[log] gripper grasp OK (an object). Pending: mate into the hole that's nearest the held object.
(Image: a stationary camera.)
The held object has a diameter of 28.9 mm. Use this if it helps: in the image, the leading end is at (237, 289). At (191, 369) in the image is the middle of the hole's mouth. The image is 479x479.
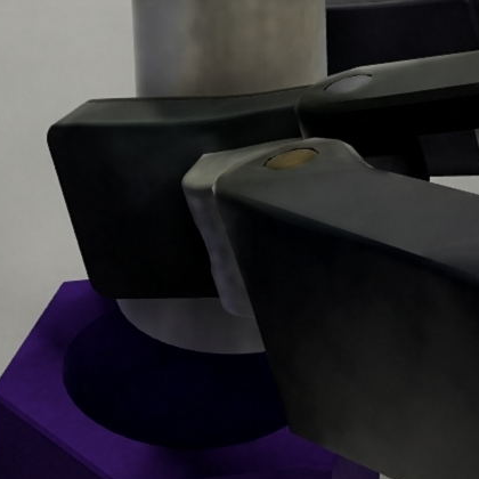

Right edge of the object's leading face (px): (360, 286)
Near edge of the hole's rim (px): (188, 449)
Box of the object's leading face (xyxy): [115, 226, 360, 356]
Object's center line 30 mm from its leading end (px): (230, 62)
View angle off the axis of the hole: 53.7°
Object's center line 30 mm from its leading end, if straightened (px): (246, 68)
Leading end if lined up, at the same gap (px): (193, 325)
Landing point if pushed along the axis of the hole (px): (236, 332)
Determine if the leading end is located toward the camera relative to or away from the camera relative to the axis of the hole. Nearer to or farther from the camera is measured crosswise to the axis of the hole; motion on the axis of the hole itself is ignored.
Away
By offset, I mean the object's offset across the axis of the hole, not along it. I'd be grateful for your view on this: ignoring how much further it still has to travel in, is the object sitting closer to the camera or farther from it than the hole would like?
farther
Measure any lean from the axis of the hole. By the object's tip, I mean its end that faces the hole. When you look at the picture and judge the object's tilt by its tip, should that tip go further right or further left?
The tip should go further left.
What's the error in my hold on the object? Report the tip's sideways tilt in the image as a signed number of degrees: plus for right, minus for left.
3.6°
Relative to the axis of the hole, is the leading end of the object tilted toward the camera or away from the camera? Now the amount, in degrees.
Toward, 2.6°
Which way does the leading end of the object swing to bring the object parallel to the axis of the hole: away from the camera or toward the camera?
Away
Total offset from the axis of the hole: 9.3 mm
